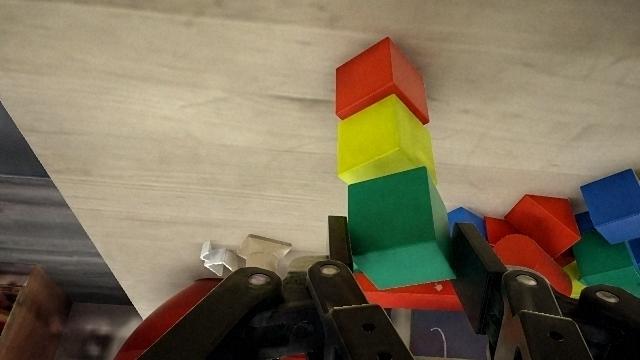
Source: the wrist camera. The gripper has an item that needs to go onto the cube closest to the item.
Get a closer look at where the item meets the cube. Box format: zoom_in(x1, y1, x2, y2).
zoom_in(210, 80, 460, 330)
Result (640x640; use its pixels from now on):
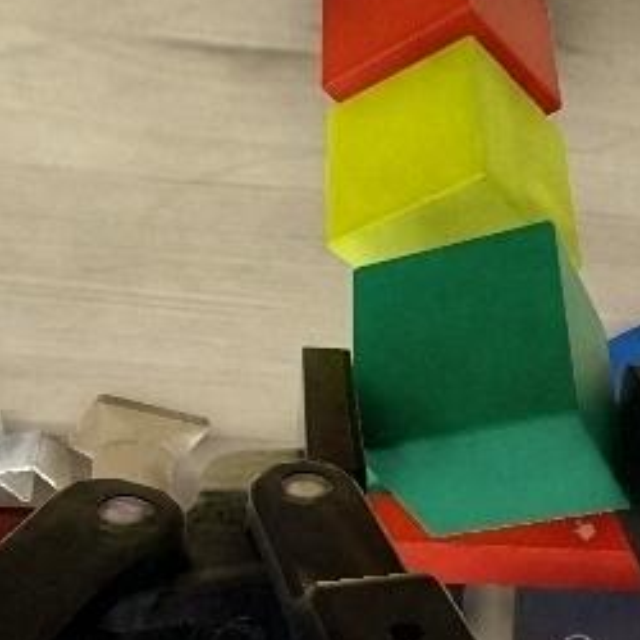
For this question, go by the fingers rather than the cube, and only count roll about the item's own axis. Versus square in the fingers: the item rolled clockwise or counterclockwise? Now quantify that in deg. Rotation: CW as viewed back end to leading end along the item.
Counterclockwise, 28°
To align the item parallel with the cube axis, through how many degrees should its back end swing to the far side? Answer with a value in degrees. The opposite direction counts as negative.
0
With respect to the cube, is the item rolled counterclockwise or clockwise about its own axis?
Clockwise
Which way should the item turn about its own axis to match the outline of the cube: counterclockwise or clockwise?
Counterclockwise
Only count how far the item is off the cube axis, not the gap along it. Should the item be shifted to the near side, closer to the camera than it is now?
No
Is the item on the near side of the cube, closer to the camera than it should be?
Yes
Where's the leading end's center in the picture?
[482, 297]
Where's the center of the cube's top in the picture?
[455, 259]
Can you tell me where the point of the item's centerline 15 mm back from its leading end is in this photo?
[489, 387]
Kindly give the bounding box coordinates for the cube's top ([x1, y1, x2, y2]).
[323, 175, 586, 330]
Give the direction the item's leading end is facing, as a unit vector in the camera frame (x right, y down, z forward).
[0.03, -0.81, 0.59]
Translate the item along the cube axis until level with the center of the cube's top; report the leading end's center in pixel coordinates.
[476, 234]
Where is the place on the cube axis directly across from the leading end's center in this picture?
[460, 322]
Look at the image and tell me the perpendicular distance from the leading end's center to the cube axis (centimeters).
0.7 cm
